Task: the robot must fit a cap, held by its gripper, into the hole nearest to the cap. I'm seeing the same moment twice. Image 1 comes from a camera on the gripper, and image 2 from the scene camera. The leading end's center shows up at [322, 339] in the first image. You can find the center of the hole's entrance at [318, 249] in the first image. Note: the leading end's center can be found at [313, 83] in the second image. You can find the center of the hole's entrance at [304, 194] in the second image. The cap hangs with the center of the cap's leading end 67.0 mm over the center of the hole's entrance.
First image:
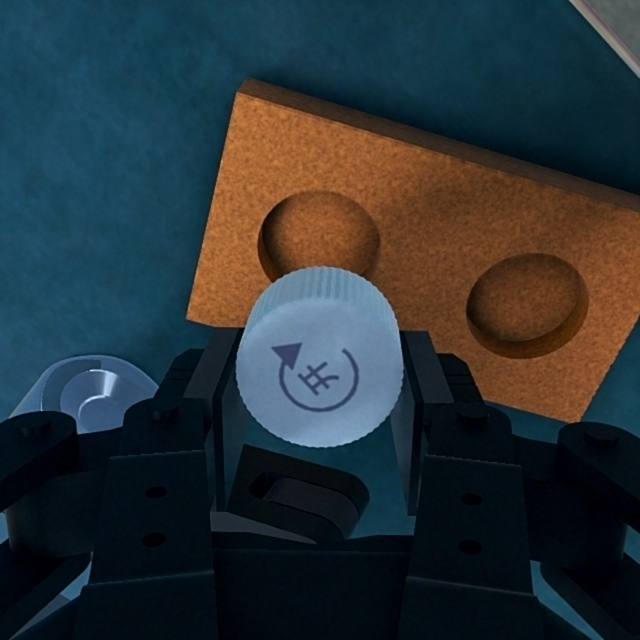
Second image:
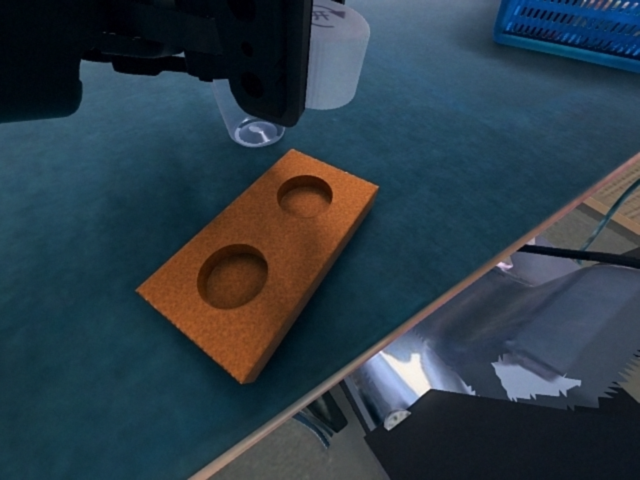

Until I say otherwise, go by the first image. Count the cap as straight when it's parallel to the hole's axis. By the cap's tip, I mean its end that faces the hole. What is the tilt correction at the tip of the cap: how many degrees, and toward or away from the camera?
9° toward the camera
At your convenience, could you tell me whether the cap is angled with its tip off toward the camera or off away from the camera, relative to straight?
Away
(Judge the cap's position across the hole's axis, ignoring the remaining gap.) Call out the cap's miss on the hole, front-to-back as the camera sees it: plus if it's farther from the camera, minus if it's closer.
-9.6 mm
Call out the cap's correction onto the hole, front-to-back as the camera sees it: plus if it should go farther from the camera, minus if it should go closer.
+9.6 mm
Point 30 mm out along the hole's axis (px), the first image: [312, 296]
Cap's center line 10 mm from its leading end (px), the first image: [320, 358]
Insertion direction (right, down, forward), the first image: [0.05, -0.49, 0.87]
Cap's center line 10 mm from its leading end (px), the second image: [316, 50]
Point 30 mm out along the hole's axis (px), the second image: [301, 155]
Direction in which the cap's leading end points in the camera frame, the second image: [-0.14, 0.46, 0.88]
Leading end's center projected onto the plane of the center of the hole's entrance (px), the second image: [316, 202]
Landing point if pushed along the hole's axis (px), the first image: [334, 219]
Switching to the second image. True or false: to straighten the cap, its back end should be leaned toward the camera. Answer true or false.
false
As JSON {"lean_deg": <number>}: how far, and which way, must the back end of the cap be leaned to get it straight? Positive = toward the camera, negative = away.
{"lean_deg": -4}
